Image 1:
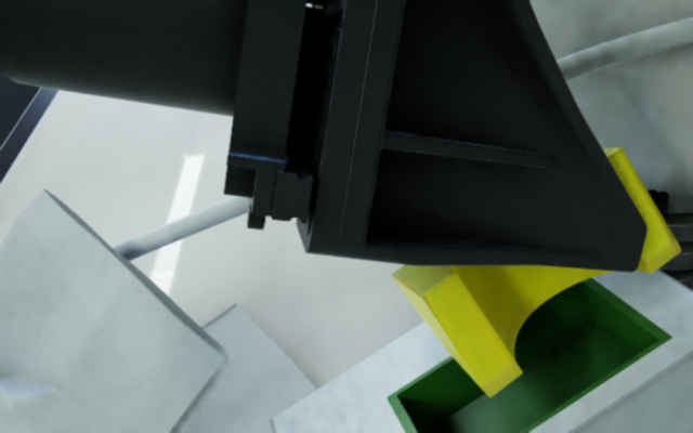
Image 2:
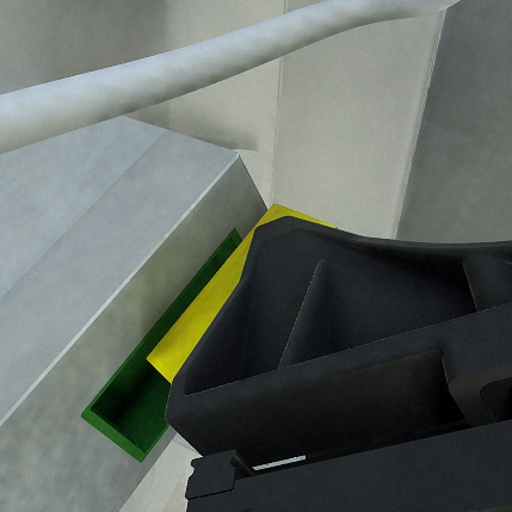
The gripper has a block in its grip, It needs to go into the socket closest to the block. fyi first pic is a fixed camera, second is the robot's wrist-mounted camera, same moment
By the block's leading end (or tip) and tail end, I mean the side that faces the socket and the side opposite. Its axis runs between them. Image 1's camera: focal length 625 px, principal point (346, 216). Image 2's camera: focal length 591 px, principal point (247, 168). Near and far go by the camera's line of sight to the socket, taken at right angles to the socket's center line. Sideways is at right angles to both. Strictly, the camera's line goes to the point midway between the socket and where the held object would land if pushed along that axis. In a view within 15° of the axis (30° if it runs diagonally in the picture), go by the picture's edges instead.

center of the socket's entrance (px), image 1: (517, 369)
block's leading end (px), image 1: (555, 306)
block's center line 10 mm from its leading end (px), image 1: (538, 278)
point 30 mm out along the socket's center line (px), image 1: (480, 292)
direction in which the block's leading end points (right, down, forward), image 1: [0.56, 0.79, 0.24]
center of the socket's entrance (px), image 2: (188, 343)
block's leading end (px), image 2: (239, 305)
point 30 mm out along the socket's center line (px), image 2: (257, 390)
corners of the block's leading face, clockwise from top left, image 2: (272, 202), (319, 261), (204, 411), (143, 358)
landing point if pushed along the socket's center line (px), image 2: (219, 294)
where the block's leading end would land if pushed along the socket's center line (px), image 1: (565, 328)

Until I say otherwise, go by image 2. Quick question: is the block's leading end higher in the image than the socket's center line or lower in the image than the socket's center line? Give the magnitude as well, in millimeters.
higher, 18.1 mm

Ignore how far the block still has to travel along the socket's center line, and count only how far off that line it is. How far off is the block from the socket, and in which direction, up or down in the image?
18.1 mm up

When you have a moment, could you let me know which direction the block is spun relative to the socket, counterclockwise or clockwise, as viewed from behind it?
Counterclockwise

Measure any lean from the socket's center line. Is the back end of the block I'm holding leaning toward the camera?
Yes.

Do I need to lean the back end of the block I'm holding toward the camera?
No.

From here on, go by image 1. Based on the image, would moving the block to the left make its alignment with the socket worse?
No

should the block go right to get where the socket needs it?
no
